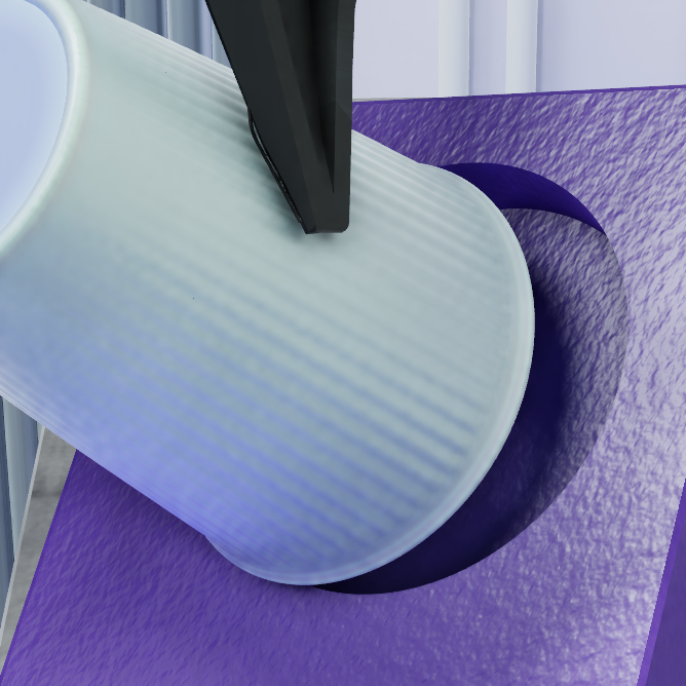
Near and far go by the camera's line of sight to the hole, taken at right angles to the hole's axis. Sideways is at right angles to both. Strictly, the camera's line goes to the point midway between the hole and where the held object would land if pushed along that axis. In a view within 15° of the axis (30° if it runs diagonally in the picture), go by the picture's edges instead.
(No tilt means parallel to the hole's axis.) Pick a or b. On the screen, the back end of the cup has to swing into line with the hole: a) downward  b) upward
b
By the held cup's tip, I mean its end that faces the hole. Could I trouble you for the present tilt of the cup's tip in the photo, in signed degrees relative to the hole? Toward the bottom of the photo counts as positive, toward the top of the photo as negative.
-7°
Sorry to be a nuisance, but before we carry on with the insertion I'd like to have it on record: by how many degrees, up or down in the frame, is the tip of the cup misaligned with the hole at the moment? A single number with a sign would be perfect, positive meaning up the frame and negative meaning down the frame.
+7°
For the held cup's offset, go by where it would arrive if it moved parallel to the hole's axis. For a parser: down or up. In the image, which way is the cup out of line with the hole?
down
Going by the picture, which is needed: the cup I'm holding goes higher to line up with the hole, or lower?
higher
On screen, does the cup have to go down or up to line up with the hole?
Up
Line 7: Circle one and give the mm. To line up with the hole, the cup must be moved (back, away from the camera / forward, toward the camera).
Forward, toward the camera, 6.2 mm
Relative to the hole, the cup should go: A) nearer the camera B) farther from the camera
A
